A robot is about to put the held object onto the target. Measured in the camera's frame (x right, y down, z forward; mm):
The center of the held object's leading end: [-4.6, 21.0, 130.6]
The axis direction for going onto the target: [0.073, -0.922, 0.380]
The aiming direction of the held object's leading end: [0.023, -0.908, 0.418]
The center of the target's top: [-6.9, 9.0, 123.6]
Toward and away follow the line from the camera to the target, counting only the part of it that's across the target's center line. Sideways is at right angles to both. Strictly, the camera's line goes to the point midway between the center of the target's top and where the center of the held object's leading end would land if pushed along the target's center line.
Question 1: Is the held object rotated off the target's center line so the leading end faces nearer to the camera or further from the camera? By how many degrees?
2 degrees further
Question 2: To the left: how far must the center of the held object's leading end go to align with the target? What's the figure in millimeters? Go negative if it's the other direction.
+3.6
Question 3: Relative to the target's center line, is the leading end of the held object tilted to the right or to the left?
left
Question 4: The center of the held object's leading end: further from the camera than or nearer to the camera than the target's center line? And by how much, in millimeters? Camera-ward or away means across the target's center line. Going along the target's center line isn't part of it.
10.9 mm further
